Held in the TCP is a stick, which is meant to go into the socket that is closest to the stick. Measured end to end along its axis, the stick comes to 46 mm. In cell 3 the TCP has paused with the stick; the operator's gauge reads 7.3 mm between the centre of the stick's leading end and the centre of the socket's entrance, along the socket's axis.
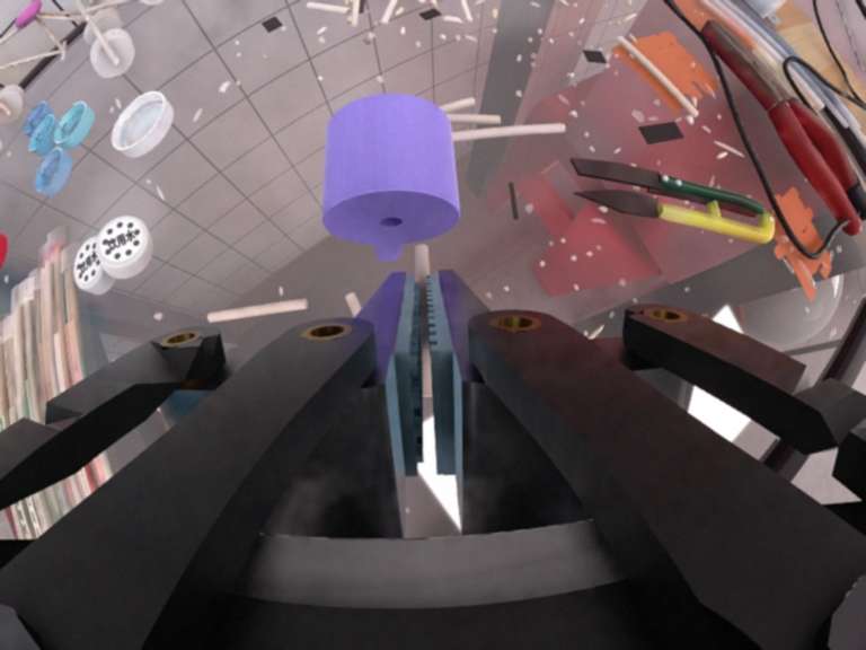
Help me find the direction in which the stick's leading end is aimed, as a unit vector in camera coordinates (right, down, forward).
[-0.05, -0.99, 0.16]
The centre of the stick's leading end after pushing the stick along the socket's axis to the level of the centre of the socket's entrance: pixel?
(420, 224)
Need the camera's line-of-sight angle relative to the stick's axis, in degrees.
69.1°
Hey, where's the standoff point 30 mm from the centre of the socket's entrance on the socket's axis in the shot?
(395, 318)
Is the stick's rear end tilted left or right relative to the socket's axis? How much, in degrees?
left, 0.9°
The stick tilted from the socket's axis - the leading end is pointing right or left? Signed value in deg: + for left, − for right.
-0.9
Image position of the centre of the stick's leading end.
(421, 245)
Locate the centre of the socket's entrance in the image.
(391, 222)
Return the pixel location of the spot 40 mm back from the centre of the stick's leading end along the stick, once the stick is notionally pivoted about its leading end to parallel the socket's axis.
(429, 376)
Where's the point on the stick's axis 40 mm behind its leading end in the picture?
(427, 376)
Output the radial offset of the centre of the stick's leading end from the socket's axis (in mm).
9 mm
